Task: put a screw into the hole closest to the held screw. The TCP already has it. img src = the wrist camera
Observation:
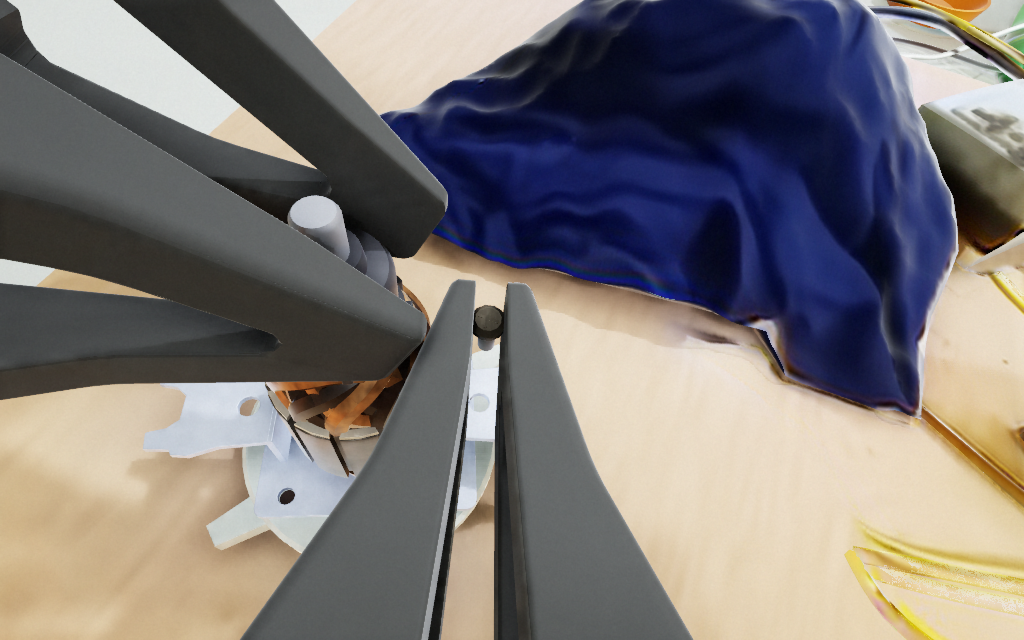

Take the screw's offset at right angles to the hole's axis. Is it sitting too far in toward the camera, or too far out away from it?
Too far in toward the camera

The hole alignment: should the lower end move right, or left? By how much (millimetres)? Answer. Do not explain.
0 mm

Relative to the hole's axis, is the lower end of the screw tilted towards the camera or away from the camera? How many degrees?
7° away

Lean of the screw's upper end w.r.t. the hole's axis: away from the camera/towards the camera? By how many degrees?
7° towards

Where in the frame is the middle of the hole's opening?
[479, 402]

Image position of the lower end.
[485, 344]

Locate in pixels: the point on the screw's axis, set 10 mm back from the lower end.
[488, 318]

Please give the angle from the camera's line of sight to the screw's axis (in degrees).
23

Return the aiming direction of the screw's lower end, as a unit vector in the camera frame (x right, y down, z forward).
[-0.08, 0.43, 0.90]

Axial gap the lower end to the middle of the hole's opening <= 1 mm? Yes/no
No

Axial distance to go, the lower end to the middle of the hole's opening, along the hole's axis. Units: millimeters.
27 mm

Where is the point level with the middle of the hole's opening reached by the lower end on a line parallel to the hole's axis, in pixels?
[476, 409]

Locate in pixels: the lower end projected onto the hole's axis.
[489, 336]

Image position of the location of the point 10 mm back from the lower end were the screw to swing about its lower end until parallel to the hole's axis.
[490, 311]
